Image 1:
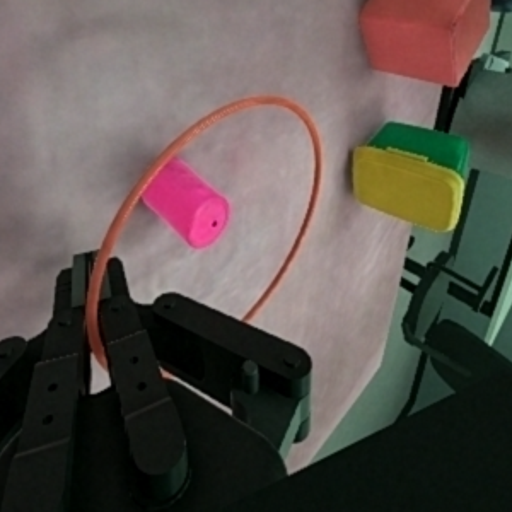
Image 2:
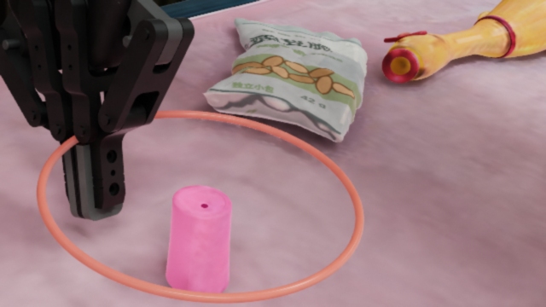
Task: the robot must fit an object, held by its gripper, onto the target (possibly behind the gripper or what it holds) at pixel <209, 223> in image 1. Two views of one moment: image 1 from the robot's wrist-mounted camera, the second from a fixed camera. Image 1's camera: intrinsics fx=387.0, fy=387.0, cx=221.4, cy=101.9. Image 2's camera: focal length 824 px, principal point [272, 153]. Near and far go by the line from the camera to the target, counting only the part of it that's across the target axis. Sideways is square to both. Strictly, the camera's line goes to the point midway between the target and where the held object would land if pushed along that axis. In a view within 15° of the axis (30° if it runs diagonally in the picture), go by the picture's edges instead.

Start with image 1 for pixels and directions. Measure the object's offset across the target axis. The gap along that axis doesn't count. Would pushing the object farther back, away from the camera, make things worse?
Yes
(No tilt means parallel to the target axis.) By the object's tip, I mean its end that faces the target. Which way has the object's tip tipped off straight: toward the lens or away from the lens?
Toward the lens, by 2°.
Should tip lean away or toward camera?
away
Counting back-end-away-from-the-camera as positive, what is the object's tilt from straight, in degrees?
2 degrees
